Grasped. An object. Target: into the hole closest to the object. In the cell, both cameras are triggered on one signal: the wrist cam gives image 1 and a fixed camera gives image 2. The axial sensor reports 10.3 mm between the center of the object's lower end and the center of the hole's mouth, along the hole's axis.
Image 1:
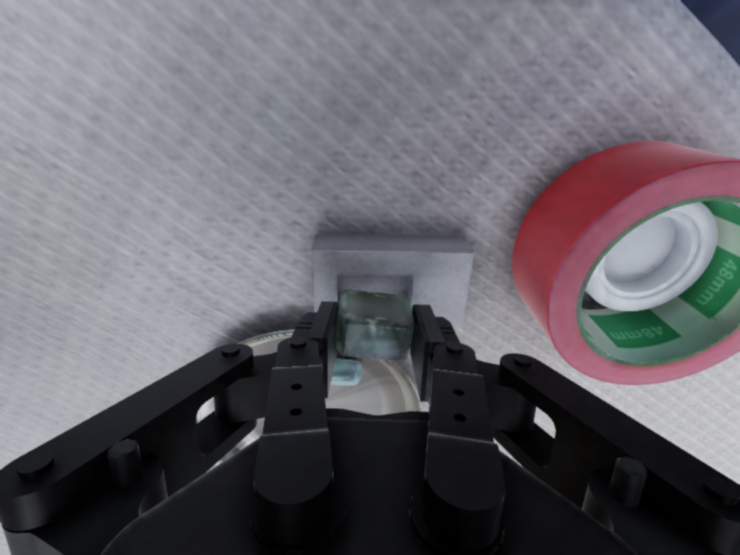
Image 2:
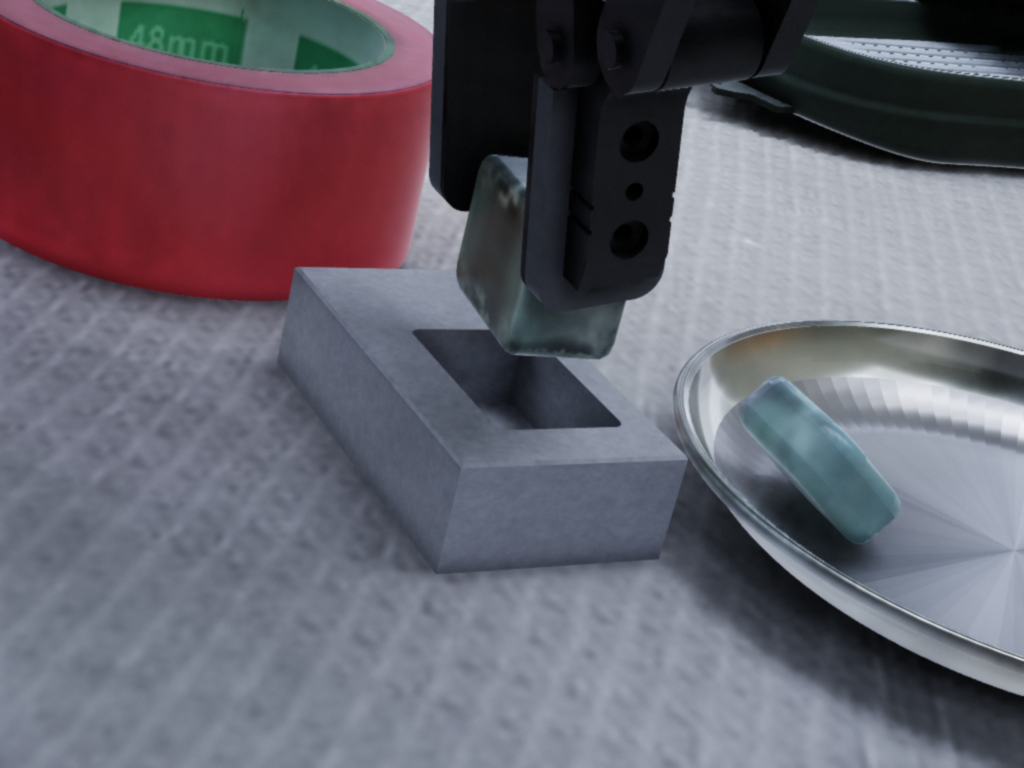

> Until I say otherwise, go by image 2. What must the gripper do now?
Roll the object 7° counterclockwise, as seen from its tail end. Then slide it straight in.

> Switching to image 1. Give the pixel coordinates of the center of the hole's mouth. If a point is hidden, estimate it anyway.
(373, 296)

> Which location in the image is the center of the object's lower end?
(373, 308)

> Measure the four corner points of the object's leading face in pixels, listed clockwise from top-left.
(343, 287), (408, 294), (401, 327), (339, 321)

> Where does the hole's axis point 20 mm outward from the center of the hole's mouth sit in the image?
(374, 320)

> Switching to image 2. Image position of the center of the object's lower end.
(528, 323)

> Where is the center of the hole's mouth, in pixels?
(514, 376)

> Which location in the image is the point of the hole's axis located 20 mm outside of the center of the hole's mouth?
(540, 270)

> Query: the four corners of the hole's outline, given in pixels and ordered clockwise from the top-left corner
(408, 329), (528, 329), (625, 426), (498, 430)

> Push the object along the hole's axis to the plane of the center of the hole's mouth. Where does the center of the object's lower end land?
(514, 377)

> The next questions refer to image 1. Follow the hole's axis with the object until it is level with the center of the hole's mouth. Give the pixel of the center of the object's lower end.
(372, 296)
